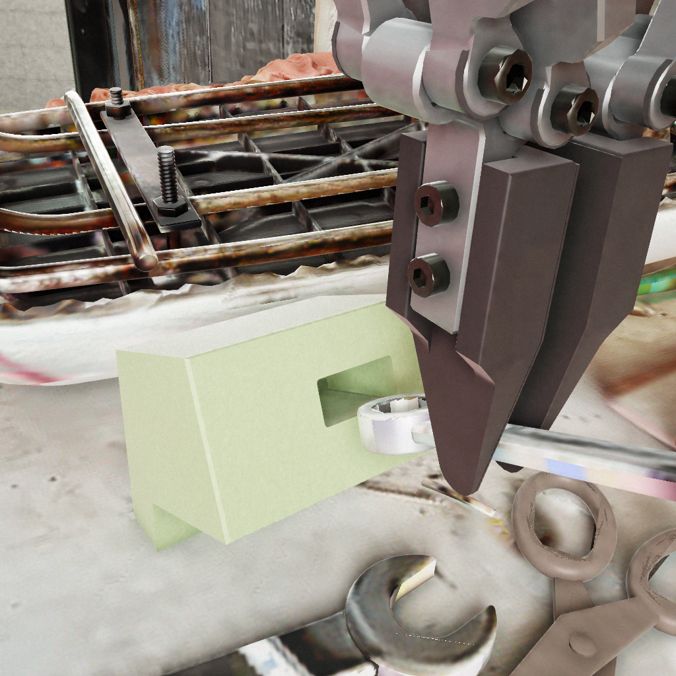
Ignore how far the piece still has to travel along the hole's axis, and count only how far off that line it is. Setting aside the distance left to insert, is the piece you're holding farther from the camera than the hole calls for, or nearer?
Nearer
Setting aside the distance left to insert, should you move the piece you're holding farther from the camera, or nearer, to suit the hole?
Farther
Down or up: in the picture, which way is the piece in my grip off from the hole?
down
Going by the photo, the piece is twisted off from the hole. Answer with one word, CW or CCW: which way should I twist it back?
CCW
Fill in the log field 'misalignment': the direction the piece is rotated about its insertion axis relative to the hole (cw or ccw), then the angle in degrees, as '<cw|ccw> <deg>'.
cw 3
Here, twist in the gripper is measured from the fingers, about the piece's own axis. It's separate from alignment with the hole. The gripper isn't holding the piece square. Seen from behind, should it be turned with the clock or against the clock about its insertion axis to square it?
It should be turned against the clock.
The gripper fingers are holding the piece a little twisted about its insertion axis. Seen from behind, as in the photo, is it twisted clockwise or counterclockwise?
Clockwise
